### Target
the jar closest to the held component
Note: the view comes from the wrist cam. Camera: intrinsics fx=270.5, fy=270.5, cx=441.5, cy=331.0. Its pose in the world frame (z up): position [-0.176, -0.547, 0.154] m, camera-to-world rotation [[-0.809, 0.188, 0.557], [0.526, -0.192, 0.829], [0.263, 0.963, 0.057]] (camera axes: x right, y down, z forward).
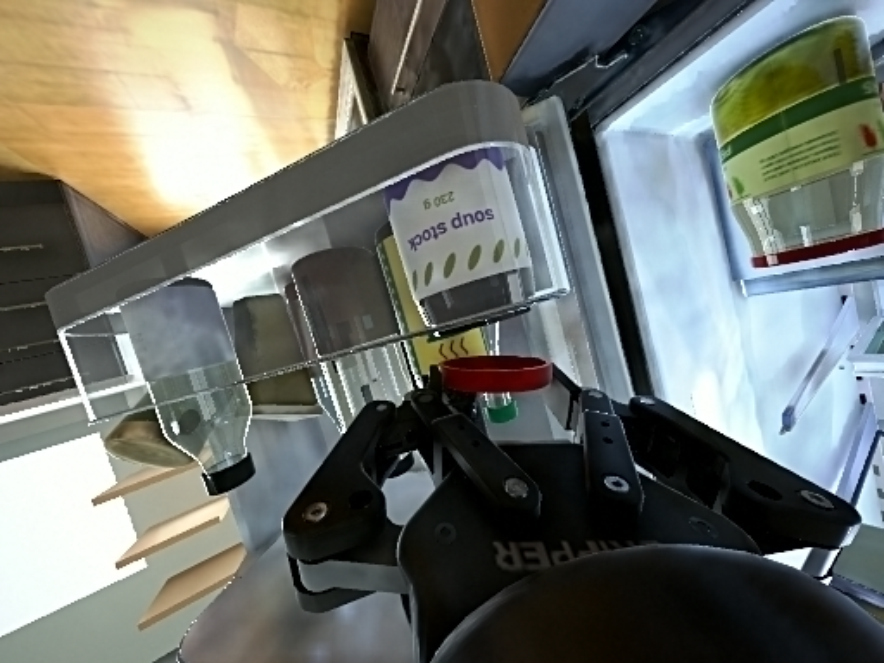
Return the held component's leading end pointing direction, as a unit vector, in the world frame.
[-0.17, 0.15, -0.97]
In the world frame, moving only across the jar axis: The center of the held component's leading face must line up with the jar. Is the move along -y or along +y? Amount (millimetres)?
Hard to tell from this view: probably between 6.0 mm -y and 4.0 mm +y. A closer look or another angle would help.
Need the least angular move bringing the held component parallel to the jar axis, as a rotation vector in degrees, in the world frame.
[-9, -10, 0]
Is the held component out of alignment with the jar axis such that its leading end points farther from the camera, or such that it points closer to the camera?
Farther
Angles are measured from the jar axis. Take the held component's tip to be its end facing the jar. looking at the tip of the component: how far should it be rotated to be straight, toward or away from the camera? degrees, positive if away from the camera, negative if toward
-4°
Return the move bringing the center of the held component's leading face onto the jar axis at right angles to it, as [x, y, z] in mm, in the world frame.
[0.1, 0.4, 0.0]
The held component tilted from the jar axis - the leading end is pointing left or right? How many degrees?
Right, 13 degrees
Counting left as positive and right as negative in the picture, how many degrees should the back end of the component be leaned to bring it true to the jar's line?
-13°
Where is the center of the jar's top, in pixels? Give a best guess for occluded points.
(482, 322)
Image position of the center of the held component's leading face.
(492, 361)
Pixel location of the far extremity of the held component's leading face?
(490, 355)
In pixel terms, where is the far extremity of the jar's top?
(481, 320)
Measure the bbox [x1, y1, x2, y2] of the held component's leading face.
[438, 355, 551, 371]
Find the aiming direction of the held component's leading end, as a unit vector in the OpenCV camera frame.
[-0.03, -1.00, -0.02]
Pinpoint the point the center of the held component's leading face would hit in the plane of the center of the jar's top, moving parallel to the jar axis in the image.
(482, 323)
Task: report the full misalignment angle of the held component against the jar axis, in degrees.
13 degrees
